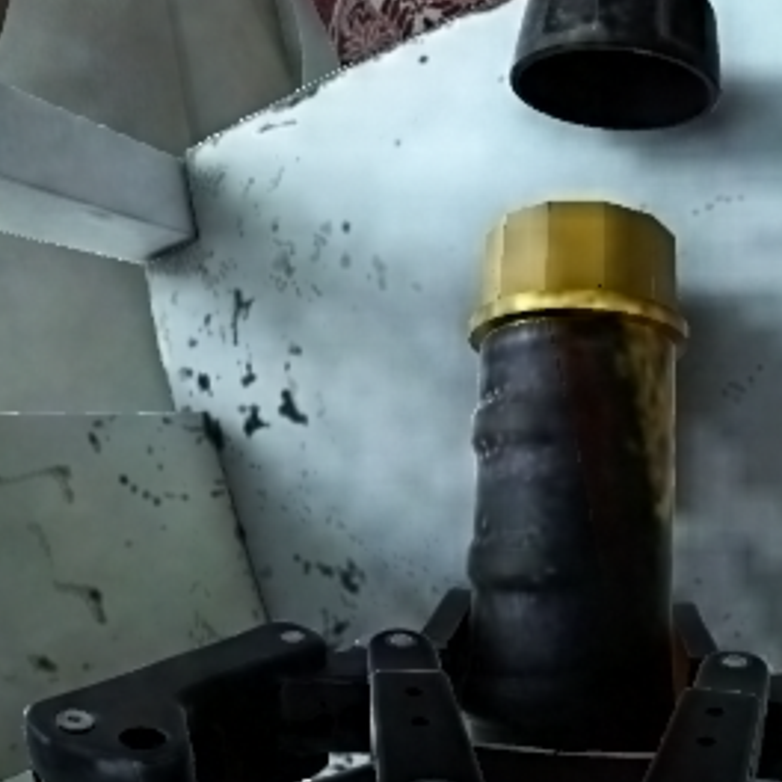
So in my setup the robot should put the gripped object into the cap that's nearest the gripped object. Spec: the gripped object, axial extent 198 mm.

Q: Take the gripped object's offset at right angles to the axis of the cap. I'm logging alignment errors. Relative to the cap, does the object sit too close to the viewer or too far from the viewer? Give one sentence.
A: It sits too far from the viewer.

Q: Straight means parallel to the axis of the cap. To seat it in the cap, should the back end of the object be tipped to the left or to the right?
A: left

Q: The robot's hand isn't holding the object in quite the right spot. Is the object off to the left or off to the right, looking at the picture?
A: It's off to the left.

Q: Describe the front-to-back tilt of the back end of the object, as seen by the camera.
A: Leaning toward the camera

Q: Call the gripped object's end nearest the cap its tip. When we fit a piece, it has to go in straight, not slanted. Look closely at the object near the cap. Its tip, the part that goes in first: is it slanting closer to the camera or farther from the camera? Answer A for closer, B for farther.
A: B
